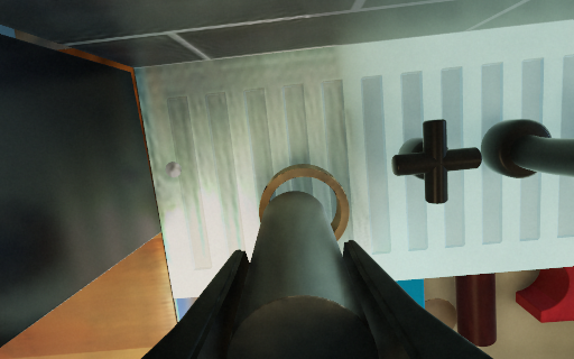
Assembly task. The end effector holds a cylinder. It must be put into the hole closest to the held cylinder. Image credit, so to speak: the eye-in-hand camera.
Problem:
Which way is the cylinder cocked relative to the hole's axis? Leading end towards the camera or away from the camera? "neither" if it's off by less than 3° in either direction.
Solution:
neither

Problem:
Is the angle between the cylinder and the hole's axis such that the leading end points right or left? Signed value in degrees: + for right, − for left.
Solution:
-0.7

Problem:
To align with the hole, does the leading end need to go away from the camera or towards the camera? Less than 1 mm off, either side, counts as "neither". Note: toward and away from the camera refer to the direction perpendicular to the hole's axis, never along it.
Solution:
towards

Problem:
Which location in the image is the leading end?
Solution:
(294, 222)

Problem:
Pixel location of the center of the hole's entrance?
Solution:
(304, 213)

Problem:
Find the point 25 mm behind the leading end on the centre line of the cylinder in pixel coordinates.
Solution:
(295, 243)

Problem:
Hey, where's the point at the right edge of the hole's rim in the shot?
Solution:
(341, 211)

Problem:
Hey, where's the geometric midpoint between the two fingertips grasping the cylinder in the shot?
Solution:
(291, 253)

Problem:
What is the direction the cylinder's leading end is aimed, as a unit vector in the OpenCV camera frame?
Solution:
[0.01, -0.18, 0.98]

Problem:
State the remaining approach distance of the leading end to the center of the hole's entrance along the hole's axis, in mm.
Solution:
1.9 mm

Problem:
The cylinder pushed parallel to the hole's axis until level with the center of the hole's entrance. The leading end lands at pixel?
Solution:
(294, 221)
